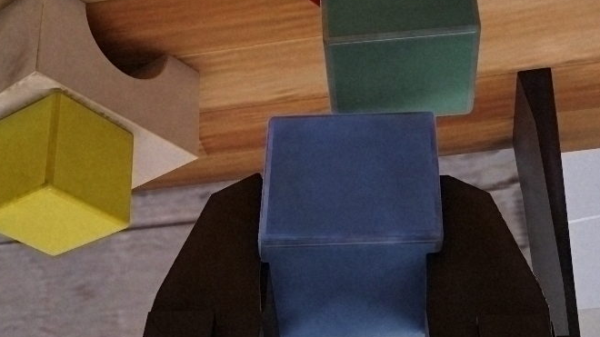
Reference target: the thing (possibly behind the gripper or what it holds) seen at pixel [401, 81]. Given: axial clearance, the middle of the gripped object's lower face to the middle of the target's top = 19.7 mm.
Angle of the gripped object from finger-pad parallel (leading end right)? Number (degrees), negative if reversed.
-3

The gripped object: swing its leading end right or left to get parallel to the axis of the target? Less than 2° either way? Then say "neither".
neither

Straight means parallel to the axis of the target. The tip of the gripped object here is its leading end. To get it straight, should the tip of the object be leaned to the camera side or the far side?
Lean it 14° to the camera side.

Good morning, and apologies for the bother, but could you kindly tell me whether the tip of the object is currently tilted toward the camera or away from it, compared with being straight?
Away

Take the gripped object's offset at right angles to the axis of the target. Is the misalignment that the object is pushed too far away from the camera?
No

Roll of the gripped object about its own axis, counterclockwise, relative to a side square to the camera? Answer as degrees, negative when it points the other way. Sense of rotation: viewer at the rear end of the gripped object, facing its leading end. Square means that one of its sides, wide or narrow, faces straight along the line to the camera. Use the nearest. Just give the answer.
-4

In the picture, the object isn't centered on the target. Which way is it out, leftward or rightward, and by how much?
Leftward, 11 mm

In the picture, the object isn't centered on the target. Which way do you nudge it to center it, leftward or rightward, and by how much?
Rightward, 11 mm

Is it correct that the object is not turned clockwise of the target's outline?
No
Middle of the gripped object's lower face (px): (349, 167)
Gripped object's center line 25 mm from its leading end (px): (358, 275)
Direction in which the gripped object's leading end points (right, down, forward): [0.00, -0.73, 0.68]
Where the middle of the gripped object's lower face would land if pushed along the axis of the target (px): (343, 78)
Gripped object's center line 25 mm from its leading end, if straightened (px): (359, 293)
